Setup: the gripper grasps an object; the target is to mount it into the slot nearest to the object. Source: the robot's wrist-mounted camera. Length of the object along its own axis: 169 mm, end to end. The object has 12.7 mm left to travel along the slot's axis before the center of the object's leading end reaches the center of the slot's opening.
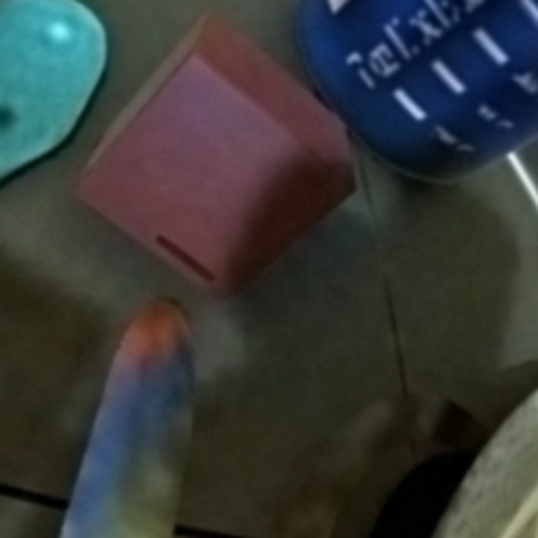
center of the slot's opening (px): (185, 258)
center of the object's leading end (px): (172, 306)
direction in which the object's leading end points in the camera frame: [0.21, -0.57, 0.79]
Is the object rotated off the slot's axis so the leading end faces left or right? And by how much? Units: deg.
0.8 degrees left
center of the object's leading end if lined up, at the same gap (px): (176, 295)
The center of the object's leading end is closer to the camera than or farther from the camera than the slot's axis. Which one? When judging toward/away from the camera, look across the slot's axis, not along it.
farther
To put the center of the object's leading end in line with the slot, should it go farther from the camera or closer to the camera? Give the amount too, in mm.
2.8 mm closer
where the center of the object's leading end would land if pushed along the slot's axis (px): (182, 268)
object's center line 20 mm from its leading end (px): (155, 377)
